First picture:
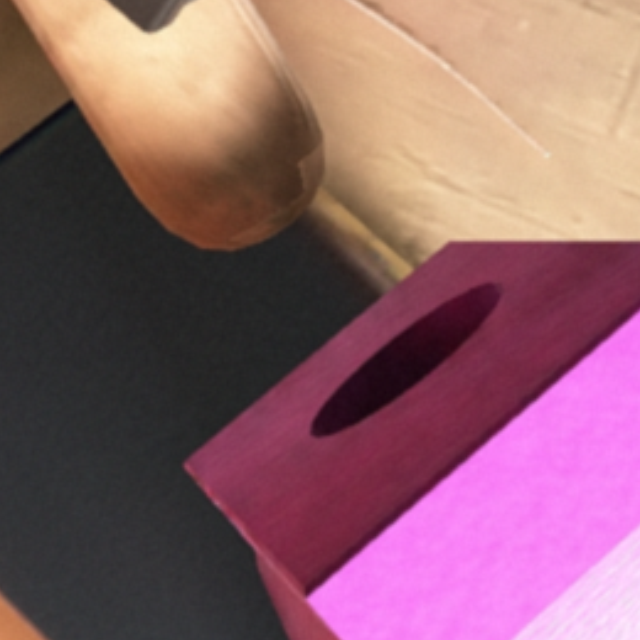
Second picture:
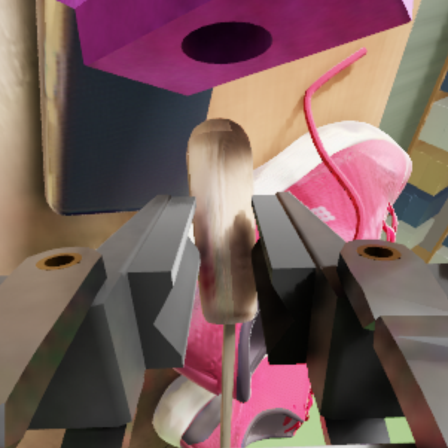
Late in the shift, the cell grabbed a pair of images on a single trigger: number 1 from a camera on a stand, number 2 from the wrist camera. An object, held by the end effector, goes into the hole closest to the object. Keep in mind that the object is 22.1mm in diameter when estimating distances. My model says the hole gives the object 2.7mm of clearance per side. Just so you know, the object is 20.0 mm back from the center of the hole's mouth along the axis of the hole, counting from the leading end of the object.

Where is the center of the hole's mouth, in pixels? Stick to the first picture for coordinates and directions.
(405, 358)
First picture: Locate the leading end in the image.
(275, 228)
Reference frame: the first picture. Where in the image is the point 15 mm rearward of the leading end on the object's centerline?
(203, 114)
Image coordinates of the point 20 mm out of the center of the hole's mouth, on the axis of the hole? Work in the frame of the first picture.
(295, 219)
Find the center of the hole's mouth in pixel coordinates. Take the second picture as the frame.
(226, 45)
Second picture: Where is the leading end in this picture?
(217, 122)
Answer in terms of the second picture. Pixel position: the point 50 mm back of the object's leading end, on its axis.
(226, 270)
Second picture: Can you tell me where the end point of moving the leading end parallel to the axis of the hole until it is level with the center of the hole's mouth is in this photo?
(212, 54)
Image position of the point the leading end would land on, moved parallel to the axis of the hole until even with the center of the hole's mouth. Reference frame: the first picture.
(381, 362)
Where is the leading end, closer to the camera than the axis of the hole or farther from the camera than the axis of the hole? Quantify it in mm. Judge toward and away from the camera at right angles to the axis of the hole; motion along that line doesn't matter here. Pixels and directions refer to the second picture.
Farther, 5.3 mm
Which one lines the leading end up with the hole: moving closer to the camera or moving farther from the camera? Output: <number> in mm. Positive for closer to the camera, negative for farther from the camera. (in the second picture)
5.3
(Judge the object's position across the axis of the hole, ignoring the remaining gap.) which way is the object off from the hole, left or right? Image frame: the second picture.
left
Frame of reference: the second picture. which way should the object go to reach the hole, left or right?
right
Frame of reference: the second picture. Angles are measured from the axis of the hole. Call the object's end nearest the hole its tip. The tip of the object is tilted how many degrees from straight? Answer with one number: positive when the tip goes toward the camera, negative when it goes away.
-7°
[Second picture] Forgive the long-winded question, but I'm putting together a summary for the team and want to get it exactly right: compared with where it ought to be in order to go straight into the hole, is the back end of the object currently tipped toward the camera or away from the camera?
Toward
